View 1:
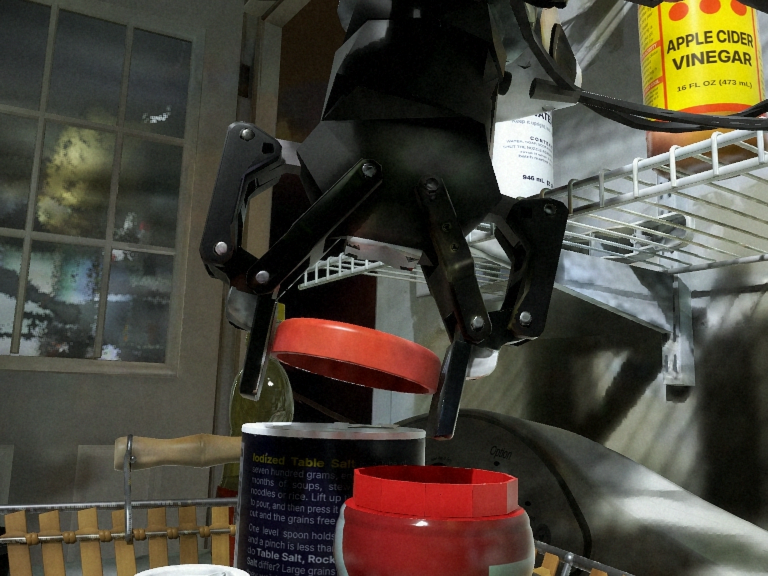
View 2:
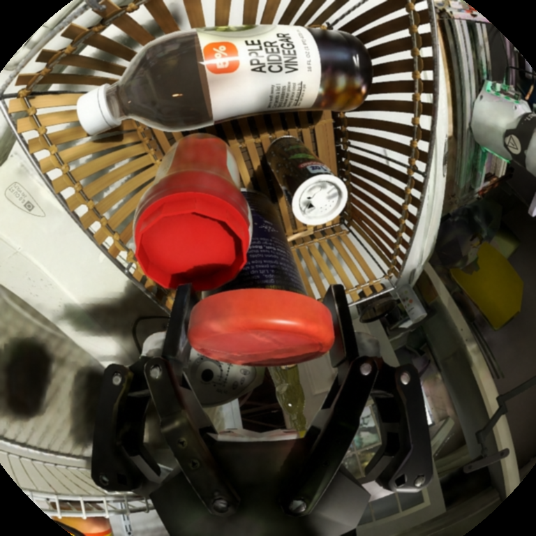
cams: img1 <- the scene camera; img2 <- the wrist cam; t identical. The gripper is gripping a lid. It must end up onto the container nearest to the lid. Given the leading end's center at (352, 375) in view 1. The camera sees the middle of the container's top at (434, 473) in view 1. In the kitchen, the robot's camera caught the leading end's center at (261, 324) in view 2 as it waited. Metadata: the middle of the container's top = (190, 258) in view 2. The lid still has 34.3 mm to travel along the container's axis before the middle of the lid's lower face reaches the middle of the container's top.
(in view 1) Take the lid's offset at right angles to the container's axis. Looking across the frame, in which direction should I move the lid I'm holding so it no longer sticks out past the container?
To the right.

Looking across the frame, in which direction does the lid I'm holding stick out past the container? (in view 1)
To the left.

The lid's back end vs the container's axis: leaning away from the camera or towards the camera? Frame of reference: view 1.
away

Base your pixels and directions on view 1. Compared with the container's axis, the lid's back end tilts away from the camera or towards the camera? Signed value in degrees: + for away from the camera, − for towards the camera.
5

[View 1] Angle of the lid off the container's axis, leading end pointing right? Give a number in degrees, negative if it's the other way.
-11

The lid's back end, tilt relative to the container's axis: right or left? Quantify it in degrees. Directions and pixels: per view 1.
right, 11°

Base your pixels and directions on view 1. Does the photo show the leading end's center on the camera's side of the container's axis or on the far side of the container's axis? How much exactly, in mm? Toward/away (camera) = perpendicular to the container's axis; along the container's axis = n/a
far side, 11.1 mm

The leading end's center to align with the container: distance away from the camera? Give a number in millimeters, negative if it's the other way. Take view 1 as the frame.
-11.1
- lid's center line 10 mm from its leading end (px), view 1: (358, 349)
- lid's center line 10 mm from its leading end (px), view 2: (260, 344)
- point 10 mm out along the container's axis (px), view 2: (189, 273)
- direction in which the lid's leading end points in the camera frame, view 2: [0.01, -0.79, 0.61]
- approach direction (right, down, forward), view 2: [-0.19, -0.74, 0.65]
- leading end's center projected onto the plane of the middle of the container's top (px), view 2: (250, 269)
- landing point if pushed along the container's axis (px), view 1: (348, 467)
